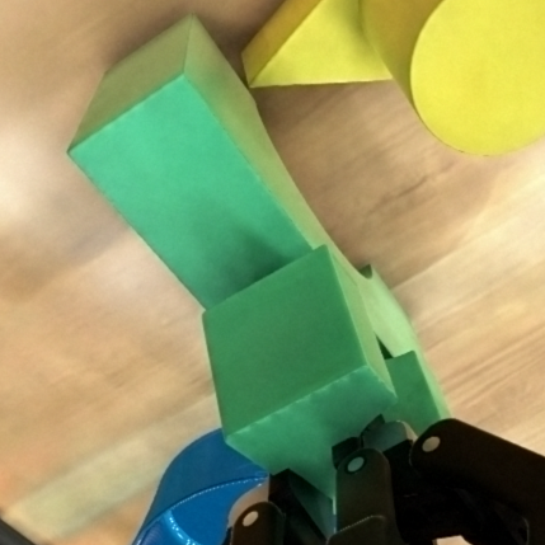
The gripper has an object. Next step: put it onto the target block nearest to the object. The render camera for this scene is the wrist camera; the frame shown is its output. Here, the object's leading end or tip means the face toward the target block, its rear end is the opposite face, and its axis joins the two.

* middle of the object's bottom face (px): [329, 348]
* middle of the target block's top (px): [291, 320]
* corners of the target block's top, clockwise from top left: [63, 153], [182, 72], [457, 442], [366, 491]
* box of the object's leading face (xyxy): [195, 241, 435, 427]
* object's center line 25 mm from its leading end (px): [351, 421]
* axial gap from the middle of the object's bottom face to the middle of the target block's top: 0.0135 m
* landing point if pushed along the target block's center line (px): [324, 322]
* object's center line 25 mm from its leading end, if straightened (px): [340, 404]
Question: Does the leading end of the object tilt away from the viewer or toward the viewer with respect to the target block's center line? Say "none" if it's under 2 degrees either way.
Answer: toward
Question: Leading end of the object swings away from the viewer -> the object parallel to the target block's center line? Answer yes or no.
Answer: yes
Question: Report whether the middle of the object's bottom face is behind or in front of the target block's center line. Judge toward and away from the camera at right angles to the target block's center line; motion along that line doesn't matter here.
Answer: behind
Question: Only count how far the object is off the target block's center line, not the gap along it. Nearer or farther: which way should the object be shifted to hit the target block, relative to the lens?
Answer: Nearer
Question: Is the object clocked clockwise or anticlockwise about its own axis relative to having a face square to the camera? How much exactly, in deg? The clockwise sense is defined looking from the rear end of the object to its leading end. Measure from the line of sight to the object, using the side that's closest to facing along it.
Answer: anticlockwise, 18 degrees
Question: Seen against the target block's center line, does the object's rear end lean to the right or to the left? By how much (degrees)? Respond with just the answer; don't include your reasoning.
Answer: right, 5 degrees
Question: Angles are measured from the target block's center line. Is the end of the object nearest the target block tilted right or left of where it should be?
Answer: left
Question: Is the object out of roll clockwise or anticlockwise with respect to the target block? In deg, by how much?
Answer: clockwise, 1 degree
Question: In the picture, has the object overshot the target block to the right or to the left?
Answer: It has overshot to the right.
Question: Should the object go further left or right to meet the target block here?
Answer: left
